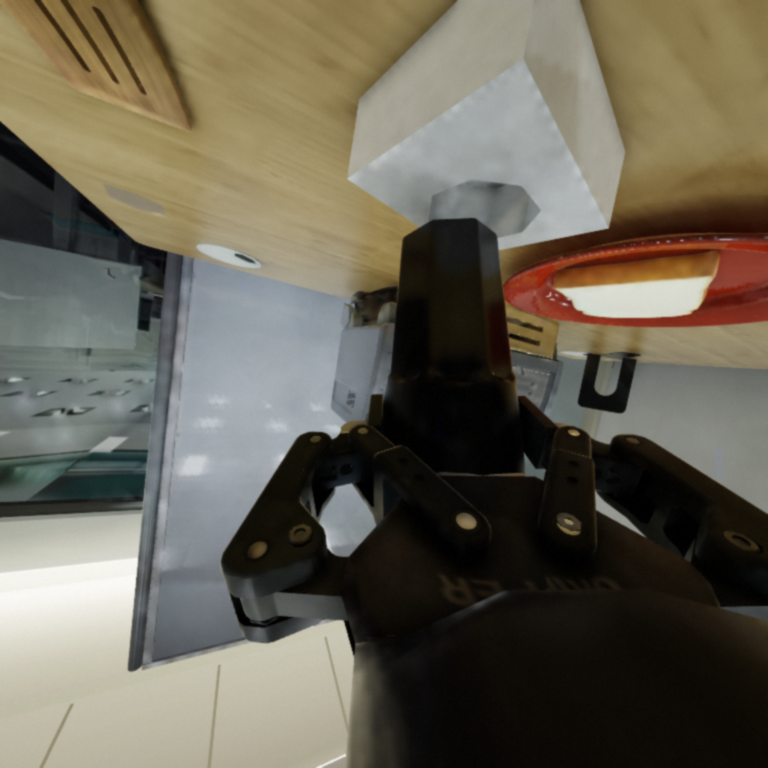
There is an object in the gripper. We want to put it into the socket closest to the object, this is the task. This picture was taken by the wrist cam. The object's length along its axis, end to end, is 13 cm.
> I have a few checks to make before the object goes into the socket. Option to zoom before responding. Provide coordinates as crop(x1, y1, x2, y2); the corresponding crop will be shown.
crop(220, 0, 690, 470)
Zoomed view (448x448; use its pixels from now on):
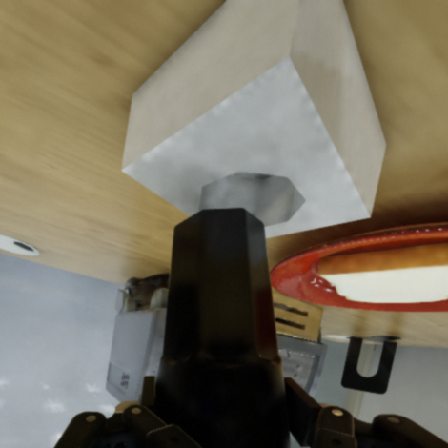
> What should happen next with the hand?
Tilt the object's rear end 10.3° left and 5.5° to the far side, pivoting on its leading end. Shift the object 15.1 mm right. Then guide it straight in.
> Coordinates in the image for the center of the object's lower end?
(215, 233)
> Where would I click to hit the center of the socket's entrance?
(247, 205)
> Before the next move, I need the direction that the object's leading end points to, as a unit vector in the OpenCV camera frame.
[0.01, -1.00, 0.06]
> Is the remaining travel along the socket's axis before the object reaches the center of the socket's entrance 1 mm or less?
No
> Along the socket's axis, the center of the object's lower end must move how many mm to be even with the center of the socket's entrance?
17.4 mm
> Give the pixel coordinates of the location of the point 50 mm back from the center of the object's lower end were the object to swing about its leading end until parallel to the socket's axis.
(201, 317)
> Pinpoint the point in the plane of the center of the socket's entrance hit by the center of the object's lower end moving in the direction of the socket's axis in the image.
(221, 203)
